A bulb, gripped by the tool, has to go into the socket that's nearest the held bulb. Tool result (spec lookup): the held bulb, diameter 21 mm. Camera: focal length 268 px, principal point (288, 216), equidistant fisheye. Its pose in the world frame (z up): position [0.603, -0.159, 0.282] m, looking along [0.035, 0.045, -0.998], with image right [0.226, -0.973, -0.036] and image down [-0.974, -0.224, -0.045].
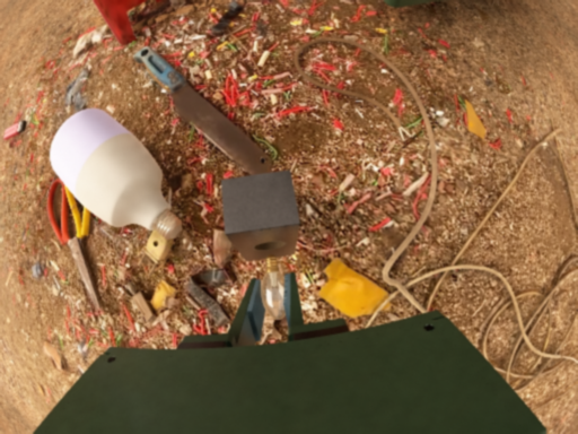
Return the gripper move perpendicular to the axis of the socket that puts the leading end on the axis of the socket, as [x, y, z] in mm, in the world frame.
[2.5, -0.1, 7.6]
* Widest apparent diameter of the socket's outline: 30 px
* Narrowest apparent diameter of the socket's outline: 7 px
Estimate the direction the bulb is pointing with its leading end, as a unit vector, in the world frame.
[0.89, 0.35, -0.30]
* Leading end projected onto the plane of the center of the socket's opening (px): (269, 248)
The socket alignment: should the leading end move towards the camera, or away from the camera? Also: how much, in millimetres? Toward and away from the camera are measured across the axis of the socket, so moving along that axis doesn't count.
Can't tell exactly from this view: probably between 19.0 mm towards and 5.0 mm towards. I'd look again from closer, or from another side.
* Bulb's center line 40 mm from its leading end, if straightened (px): (278, 308)
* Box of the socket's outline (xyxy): [254, 241, 284, 250]
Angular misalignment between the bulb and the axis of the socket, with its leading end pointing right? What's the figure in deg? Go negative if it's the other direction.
1.5
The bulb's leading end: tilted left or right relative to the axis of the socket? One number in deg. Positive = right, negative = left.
1.5
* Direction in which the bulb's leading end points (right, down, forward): [-0.13, -0.93, 0.35]
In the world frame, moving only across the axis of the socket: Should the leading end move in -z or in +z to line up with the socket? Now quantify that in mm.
Can't tell exactly from this view: somewhere between 1.0 mm +z and 15.0 mm +z. A closer look or another angle would help.
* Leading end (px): (270, 254)
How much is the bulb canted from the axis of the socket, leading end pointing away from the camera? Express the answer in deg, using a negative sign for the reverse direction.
0.8
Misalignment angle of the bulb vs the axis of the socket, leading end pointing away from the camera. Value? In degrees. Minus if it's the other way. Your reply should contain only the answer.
0.8
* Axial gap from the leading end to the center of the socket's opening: 4.8 mm
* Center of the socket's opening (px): (269, 246)
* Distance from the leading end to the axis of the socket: 8.0 mm
